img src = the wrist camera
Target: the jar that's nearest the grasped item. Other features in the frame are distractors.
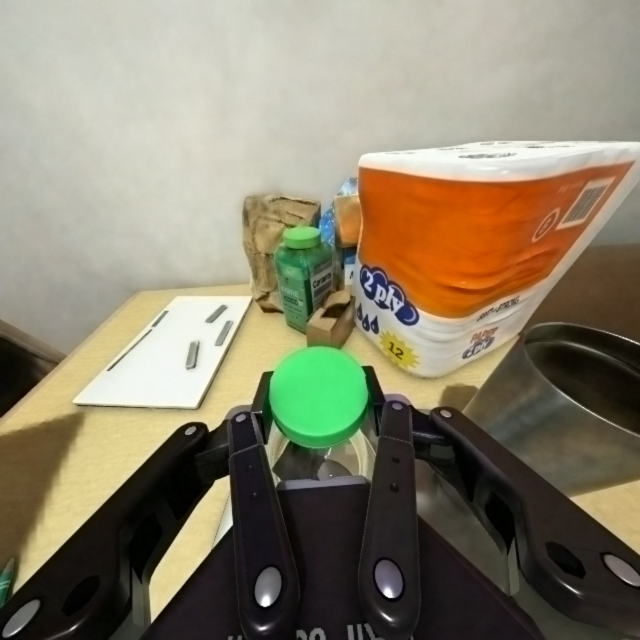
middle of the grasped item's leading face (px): [319, 395]
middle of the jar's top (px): [317, 447]
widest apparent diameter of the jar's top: 111 px
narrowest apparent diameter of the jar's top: 98 px
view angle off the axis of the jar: 18.7°
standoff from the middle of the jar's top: 5.0 mm
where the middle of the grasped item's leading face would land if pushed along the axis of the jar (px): [319, 399]

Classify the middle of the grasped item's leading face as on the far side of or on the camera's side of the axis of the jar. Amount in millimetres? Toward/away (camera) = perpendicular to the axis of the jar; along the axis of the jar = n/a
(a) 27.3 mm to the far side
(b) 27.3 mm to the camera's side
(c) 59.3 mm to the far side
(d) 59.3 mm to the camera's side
a

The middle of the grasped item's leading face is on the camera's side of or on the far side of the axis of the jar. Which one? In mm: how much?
far side, 27.3 mm

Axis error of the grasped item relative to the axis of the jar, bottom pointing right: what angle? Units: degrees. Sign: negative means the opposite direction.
0.0
